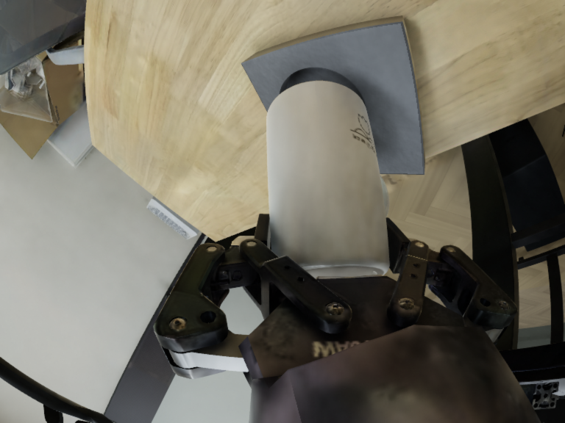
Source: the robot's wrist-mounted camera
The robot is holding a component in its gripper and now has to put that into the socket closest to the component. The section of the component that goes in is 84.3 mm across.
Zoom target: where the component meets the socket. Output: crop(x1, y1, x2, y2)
crop(140, 10, 450, 320)
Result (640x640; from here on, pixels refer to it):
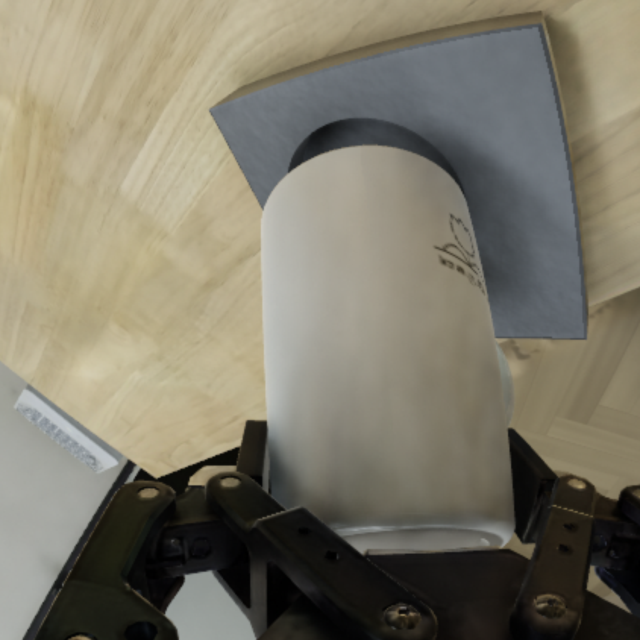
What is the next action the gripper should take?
Tilt the component's back end 24° left, pivoting on its leading end. Move the component 2.4 mm left and 10.6 mm farther from the camera. Then slide it straight in.
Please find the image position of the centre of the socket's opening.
(373, 204)
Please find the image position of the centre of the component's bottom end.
(365, 229)
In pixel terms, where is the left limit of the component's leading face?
(263, 204)
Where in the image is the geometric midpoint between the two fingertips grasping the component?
(378, 440)
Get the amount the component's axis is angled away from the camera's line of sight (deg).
43
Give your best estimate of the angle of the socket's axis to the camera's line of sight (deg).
35
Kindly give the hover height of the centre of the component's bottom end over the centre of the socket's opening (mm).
33.4
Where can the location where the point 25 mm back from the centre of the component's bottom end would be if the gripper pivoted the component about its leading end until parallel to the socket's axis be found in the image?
(345, 264)
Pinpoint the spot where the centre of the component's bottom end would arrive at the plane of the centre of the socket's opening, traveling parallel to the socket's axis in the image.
(387, 190)
